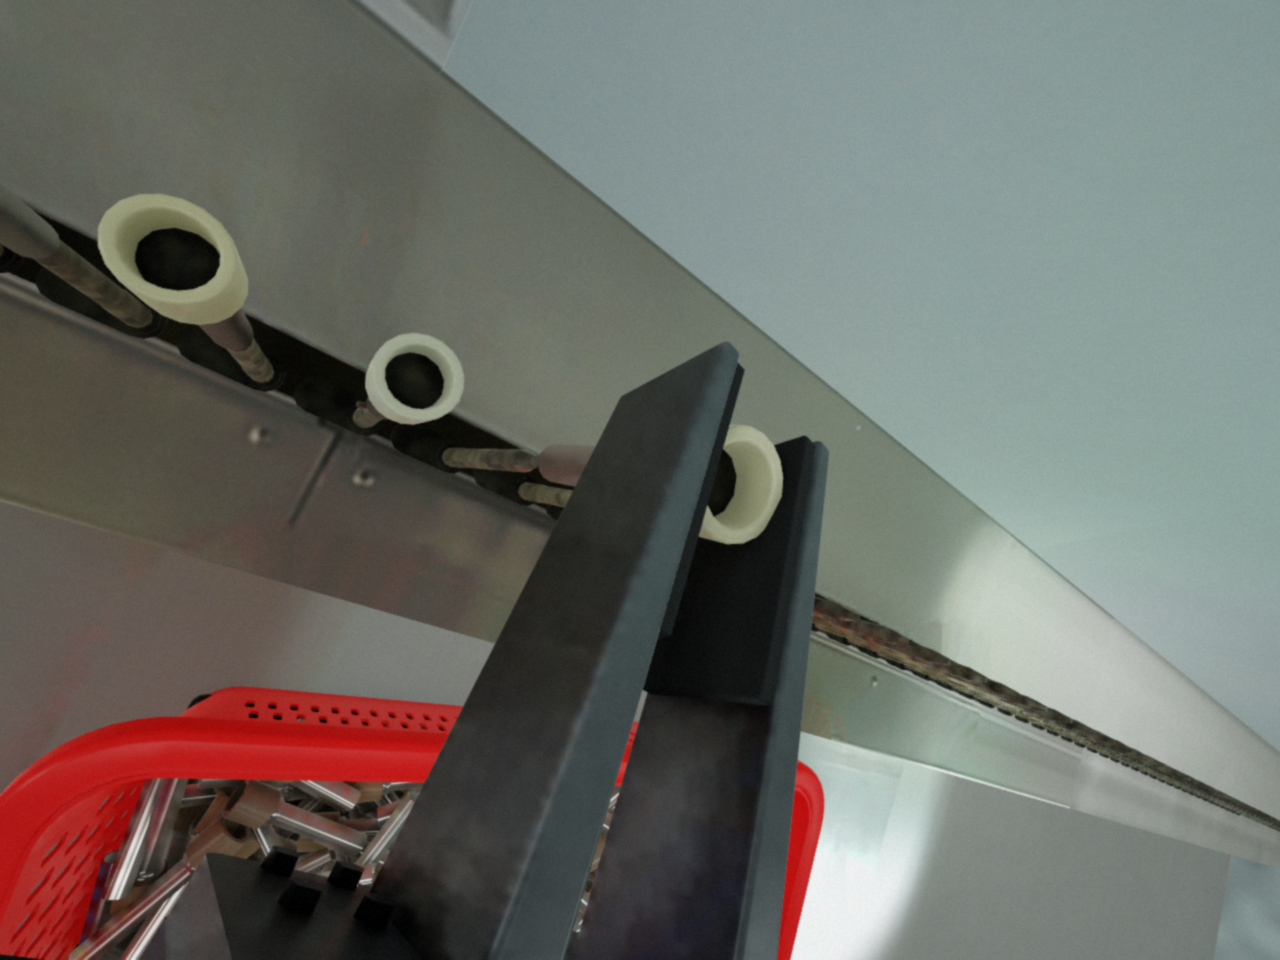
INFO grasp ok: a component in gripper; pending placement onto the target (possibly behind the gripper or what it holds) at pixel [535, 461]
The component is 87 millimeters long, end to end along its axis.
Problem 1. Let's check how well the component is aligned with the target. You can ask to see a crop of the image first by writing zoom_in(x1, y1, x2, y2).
zoom_in(490, 400, 600, 510)
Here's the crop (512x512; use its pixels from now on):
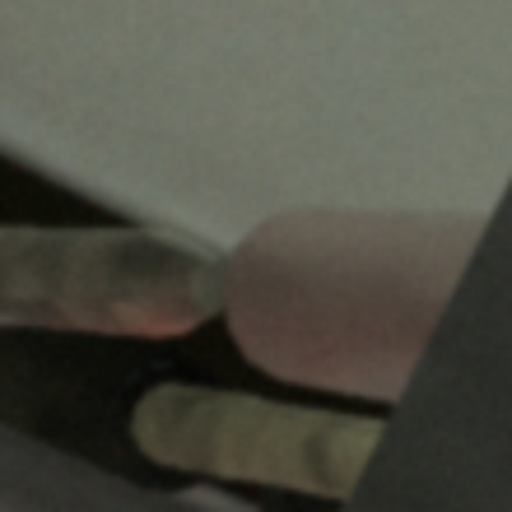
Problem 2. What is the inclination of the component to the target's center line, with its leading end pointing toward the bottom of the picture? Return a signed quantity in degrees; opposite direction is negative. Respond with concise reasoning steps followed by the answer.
Leading end at (308, 295)
10 mm back along its center line: (367, 302)
If it were straight, that would be at (366, 298)
The difference has a component of 3.8 px toward the bottom of the picture
At about 15.53 px/mm, that's 3.8 / 15.53 = 0.2 mm
Its tail end leans asin(0.2 / 10) = 1° that way, so its leading end points toward the top of the picture
Answer: -1
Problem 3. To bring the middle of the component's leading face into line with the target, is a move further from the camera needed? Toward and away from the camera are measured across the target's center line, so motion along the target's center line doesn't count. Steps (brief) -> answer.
Leading end at (308, 295), target at (213, 285)
Gap along the axis ≈ 28.9 mm
Pushed straight on, it lands at (167, 287)
Its miss has a component of 46.3 px nearer to the camera
Scale that way ≈ 12.32 px/mm
Offset = 46.3 / 12.32 = 3.8 mm
Answer: Yes
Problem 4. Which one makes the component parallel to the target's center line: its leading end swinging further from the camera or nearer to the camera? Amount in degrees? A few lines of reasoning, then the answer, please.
If it were straight, the component would be seen about 22° from end-on
It's seen about 22° from end-on
Its tail end leans 22 - 22 = 0°
Answer: 0 degrees
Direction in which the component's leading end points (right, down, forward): [-0.52, -0.07, 0.85]
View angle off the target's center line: 20 degrees
